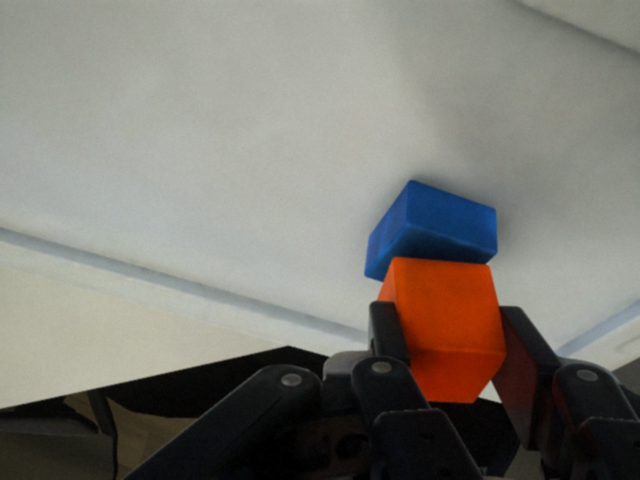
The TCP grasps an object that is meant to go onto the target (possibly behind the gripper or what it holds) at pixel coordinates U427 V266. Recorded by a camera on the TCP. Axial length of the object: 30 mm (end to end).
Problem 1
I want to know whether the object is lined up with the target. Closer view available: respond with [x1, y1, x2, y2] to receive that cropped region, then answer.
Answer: [280, 190, 570, 480]
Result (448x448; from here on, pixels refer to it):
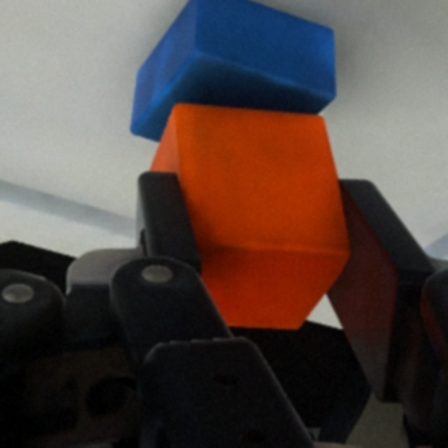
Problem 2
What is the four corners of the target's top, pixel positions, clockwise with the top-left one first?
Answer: (195, 51), (341, 99), (255, 175), (127, 136)
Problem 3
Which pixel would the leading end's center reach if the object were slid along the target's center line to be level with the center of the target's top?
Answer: (229, 127)
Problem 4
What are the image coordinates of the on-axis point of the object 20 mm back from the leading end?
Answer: (241, 241)
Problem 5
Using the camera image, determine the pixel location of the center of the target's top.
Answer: (228, 118)
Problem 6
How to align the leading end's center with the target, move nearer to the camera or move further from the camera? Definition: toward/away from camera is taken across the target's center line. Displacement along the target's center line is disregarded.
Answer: nearer
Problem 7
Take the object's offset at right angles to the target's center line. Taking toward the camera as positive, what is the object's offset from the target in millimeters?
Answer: -3.2 mm
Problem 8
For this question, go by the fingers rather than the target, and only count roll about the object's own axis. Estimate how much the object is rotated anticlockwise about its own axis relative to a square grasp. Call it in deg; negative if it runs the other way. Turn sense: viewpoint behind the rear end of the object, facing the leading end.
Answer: -7.5
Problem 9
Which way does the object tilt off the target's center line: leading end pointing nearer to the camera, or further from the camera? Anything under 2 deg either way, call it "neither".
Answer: further
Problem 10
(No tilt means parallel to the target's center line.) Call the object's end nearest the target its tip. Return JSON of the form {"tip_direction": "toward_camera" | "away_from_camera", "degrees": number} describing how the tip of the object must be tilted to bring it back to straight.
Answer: {"tip_direction": "toward_camera", "degrees": 3.9}
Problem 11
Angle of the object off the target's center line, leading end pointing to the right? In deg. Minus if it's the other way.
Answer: -8.9
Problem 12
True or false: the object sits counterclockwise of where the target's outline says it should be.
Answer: True.
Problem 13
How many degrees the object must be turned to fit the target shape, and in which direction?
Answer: 10.8° clockwise
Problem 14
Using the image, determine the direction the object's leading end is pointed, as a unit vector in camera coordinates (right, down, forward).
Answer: [-0.01, -0.76, 0.65]
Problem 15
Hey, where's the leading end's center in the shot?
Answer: (228, 153)
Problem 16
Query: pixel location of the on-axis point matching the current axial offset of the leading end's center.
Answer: (227, 144)
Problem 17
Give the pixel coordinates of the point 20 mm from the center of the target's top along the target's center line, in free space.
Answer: (224, 208)
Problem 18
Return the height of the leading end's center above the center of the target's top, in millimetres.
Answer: 6.0
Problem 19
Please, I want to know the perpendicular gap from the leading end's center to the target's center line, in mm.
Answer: 3.2
